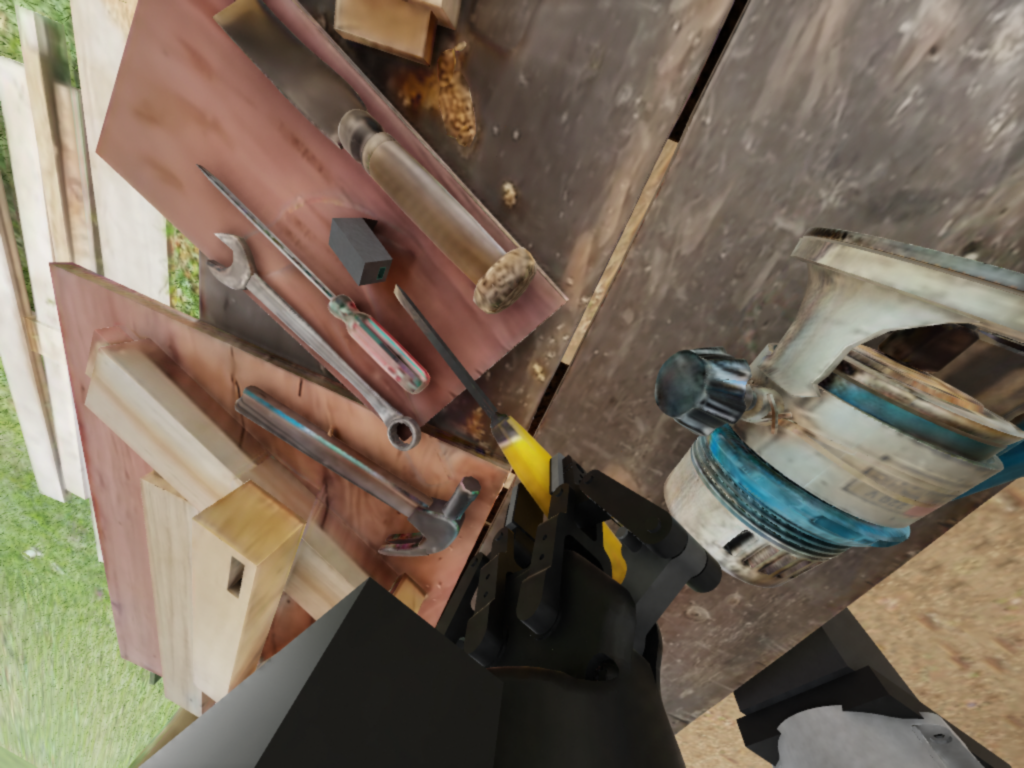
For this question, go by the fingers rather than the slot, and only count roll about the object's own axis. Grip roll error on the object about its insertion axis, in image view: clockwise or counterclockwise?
counterclockwise
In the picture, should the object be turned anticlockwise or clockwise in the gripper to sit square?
clockwise
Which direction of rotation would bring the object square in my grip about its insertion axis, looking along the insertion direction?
Clockwise
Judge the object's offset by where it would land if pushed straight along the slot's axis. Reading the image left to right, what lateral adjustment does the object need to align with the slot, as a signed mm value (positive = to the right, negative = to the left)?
-1.7 mm
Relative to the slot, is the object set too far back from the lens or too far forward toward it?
Too far forward toward the lens, 1.8 mm.
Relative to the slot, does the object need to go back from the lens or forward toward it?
Back from the lens, 1.8 mm.
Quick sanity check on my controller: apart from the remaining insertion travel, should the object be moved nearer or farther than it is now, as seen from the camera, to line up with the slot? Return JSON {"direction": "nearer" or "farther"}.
{"direction": "farther"}
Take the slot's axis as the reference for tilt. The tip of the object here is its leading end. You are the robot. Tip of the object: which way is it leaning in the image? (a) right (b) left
b
